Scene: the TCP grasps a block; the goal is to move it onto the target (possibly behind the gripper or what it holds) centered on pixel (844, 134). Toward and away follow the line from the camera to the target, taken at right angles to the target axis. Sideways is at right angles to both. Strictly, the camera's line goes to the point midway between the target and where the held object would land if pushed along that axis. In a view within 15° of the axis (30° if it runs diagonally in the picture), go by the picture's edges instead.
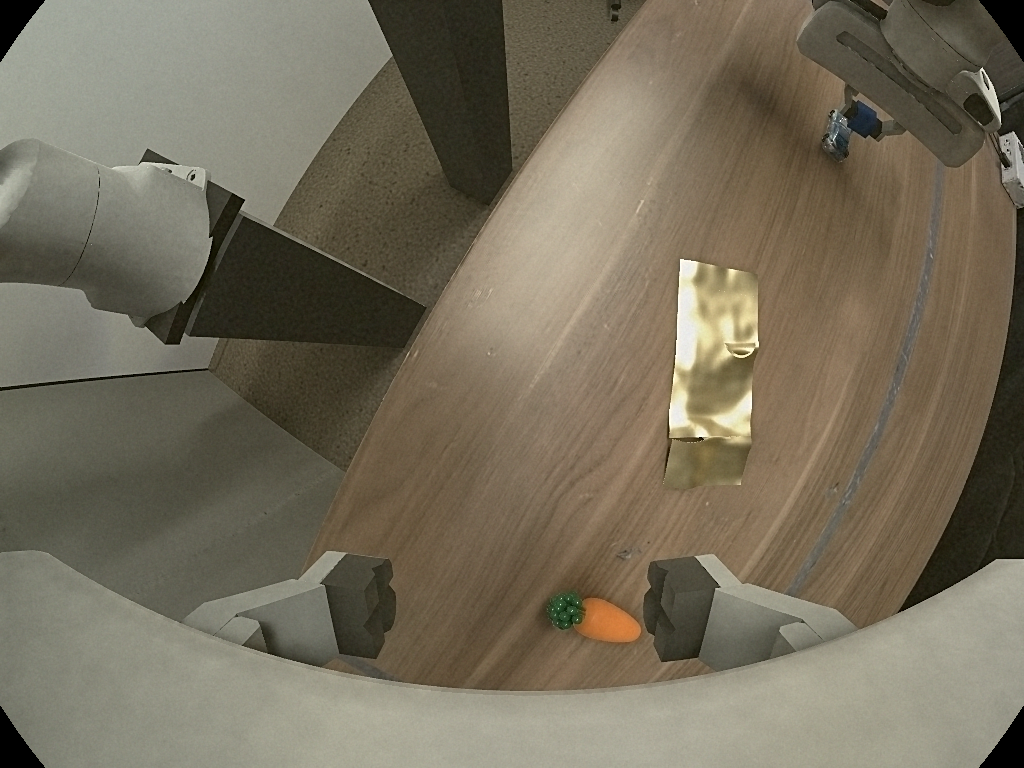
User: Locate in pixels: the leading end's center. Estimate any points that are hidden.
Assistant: (856, 125)
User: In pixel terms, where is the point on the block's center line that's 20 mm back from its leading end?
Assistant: (865, 115)
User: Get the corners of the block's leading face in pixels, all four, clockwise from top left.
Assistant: (847, 112), (865, 123), (865, 139), (846, 126)
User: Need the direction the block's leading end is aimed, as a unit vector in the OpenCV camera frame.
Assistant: [0.15, 0.04, 0.99]
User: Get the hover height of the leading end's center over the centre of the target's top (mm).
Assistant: 25.9 mm
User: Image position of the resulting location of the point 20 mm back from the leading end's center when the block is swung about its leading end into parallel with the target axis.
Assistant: (867, 117)
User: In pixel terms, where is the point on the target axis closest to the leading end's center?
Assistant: (857, 125)
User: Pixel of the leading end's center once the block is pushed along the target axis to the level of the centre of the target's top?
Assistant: (842, 134)
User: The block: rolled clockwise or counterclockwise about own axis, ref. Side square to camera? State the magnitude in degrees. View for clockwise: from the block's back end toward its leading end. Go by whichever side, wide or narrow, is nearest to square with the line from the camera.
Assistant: counterclockwise, 24°
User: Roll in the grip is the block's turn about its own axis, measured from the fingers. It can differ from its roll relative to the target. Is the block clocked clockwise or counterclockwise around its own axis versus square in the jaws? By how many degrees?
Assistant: counterclockwise, 7°
